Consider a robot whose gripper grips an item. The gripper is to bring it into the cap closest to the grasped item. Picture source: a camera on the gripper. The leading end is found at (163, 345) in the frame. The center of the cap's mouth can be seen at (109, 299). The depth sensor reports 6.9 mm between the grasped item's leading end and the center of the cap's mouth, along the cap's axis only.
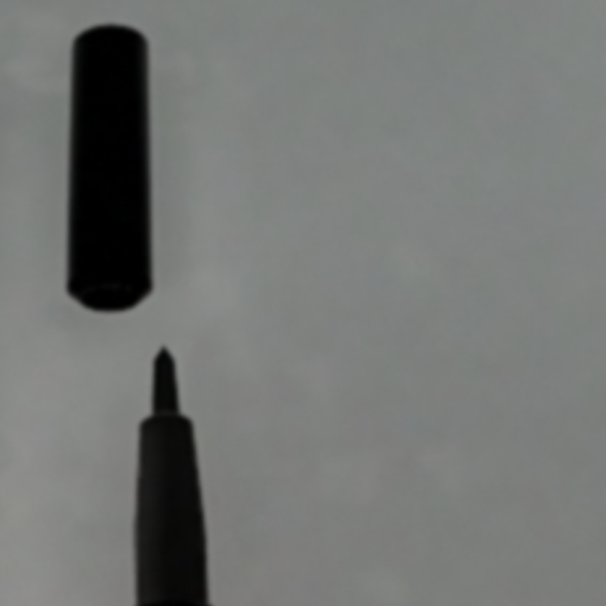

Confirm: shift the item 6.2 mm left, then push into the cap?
Yes. It's already straight, so go ahead.

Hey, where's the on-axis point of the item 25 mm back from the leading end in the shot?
(170, 550)

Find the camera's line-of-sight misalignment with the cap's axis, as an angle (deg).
62°

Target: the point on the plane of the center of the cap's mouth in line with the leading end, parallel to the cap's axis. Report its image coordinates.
(162, 294)
